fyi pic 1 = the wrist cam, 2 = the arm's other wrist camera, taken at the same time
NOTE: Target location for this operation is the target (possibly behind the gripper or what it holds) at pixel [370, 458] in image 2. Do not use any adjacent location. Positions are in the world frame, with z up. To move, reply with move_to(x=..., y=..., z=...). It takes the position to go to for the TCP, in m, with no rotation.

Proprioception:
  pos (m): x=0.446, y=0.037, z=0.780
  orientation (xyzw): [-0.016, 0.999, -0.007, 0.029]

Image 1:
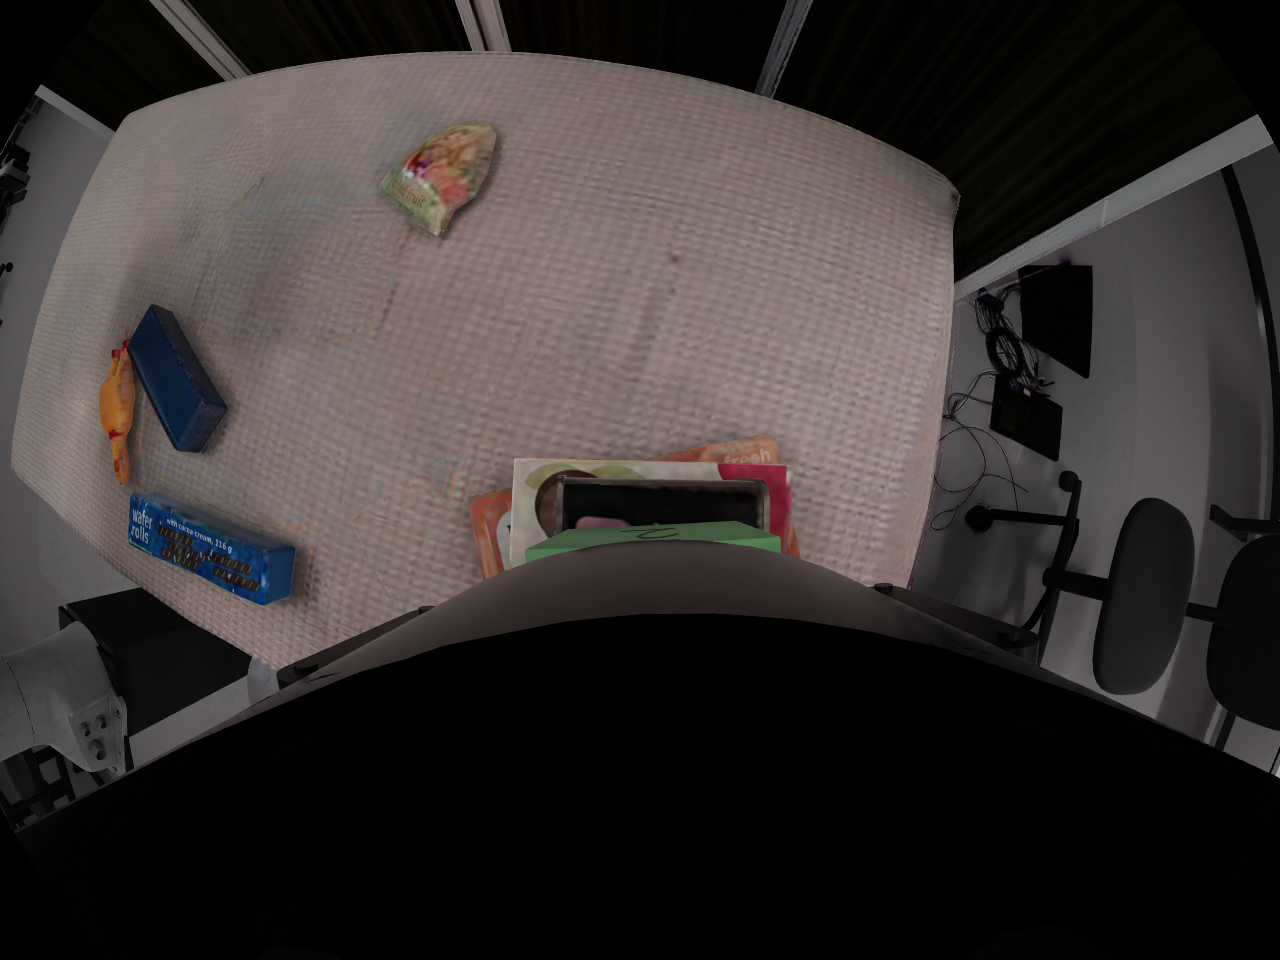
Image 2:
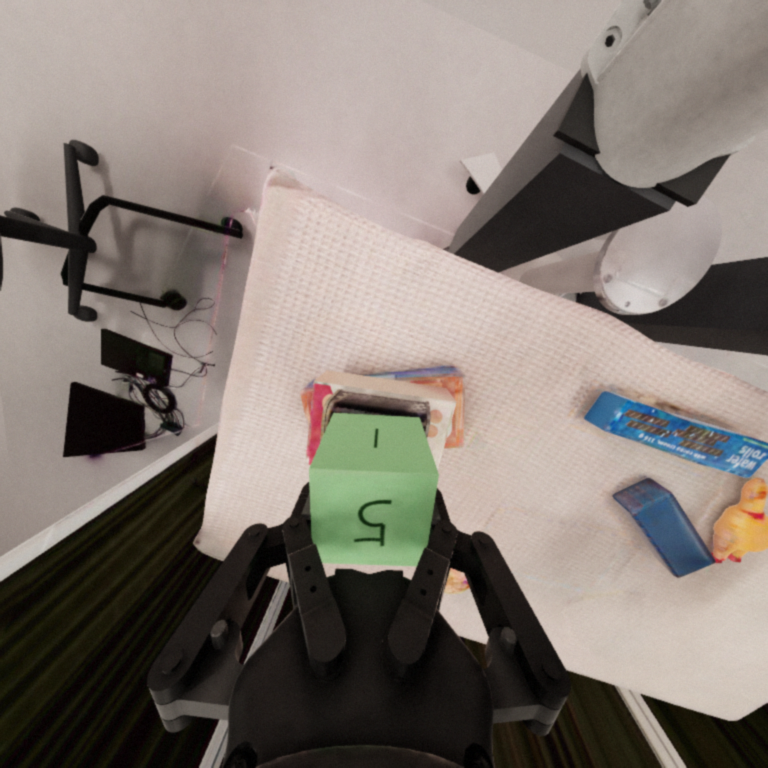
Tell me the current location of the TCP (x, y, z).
x=0.446, y=0.037, z=0.780
